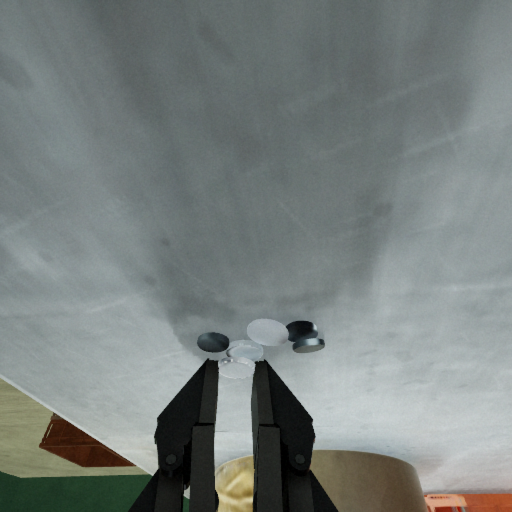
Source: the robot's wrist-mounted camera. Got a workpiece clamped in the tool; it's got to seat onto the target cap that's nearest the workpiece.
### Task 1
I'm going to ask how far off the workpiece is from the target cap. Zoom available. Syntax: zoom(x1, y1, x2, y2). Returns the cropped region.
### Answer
zoom(170, 310, 270, 410)
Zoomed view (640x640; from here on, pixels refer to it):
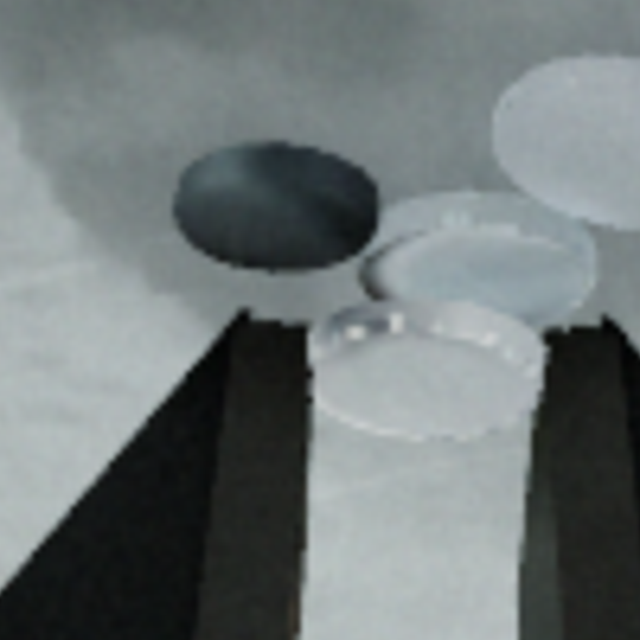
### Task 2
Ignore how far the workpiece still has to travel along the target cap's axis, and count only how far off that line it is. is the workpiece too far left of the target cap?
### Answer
yes
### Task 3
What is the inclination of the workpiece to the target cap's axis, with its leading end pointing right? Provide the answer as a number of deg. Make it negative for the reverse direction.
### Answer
1
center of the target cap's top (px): (475, 283)
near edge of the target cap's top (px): (479, 222)
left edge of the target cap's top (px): (353, 279)
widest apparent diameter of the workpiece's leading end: 247 px
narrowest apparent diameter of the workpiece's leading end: 113 px
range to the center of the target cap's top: 17.3 cm
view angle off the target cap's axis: 63 degrees
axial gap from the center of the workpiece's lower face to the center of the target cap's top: 5 mm
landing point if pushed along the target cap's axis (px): (430, 293)
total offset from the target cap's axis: 4 mm
